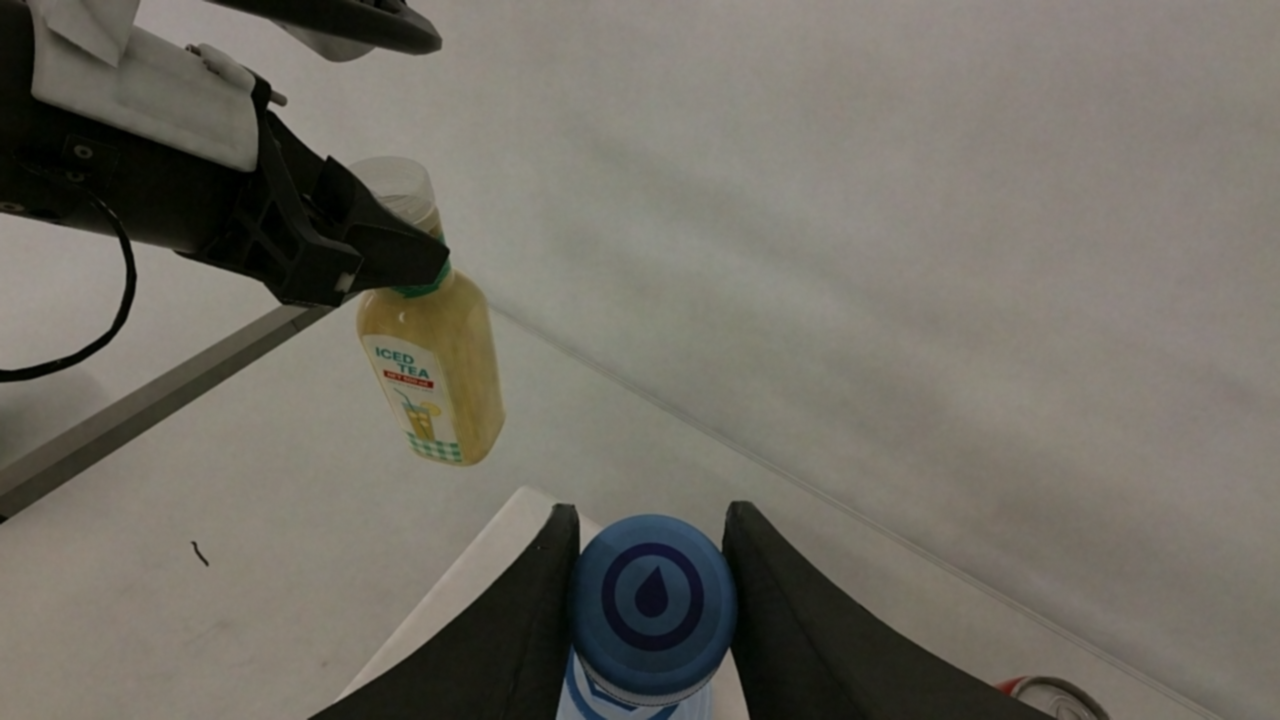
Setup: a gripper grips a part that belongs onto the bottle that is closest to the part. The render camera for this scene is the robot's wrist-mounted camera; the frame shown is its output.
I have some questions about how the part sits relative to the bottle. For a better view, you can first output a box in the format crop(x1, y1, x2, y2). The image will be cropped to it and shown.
crop(470, 460, 730, 720)
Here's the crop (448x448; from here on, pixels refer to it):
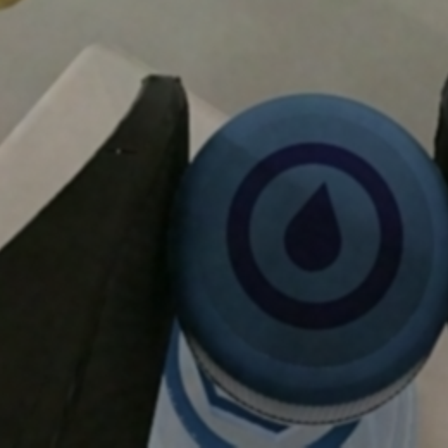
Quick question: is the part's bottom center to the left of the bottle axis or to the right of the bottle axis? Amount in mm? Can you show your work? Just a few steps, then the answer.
Bottom at (310, 263), bottle at (274, 326)
Gap along the axis ≈ 33.1 mm
Pushed straight on, it lands at (294, 327)
Its miss has a component of 20.3 px right
Scale that way ≈ 7.03 px/mm
Offset = 20.3 / 7.03 = 2.9 mm
Final answer: right, 2.9 mm
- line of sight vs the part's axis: 14°
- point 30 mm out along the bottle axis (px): (283, 270)
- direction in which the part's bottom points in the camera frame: [-0.02, 0.63, 0.77]
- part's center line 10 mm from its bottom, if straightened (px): (316, 238)
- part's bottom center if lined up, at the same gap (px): (284, 262)
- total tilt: 2°
